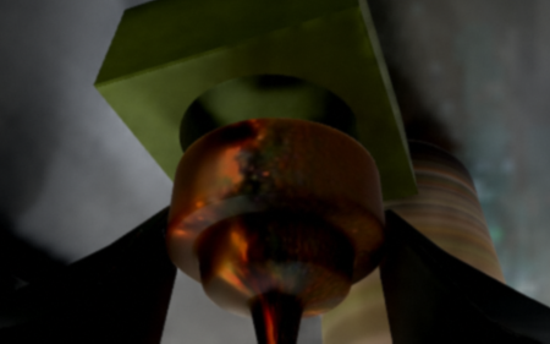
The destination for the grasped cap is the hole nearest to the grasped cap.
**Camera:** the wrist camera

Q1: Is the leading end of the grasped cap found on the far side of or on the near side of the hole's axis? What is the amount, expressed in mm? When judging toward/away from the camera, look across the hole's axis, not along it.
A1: 7 mm to the near side
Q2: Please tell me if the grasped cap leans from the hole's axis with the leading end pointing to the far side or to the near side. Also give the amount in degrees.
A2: 2° to the near side
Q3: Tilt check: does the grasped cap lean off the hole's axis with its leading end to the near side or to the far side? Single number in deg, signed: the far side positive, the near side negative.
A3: -2
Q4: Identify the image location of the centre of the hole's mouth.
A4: [270, 143]
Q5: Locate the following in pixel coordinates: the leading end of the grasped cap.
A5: [277, 184]
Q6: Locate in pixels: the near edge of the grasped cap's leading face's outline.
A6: [280, 115]
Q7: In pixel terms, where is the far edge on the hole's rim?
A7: [268, 197]
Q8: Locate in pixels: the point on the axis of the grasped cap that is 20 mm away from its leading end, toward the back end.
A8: [276, 249]
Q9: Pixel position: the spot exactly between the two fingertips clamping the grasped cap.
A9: [278, 202]
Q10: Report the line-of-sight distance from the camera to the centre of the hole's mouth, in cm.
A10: 16.9 cm
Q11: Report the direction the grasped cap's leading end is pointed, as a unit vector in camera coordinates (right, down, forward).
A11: [0.01, -0.71, 0.71]
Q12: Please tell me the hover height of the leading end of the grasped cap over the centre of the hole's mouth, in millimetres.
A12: 22
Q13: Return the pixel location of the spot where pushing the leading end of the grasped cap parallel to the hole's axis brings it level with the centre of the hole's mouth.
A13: [278, 128]
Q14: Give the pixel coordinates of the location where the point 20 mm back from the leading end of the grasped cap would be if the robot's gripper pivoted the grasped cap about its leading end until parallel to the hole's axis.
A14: [275, 247]
